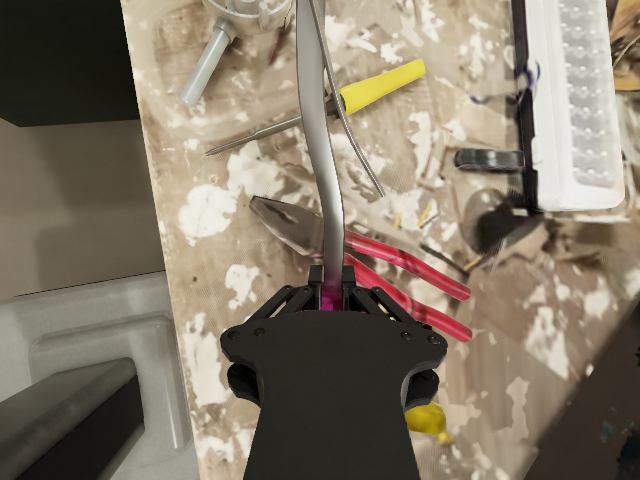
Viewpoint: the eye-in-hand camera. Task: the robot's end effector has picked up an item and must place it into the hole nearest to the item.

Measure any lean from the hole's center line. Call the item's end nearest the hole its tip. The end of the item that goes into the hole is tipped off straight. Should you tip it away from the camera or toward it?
toward
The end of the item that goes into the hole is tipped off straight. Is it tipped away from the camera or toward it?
away
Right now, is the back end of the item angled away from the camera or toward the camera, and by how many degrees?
Toward the camera, 7 degrees
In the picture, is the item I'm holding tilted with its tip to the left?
No
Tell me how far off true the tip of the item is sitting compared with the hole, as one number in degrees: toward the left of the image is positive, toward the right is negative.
-3°
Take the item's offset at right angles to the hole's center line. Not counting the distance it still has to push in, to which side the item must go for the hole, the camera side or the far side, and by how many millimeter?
To the camera side, 3.9 mm.
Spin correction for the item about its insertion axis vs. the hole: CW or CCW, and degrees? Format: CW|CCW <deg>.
CCW 14
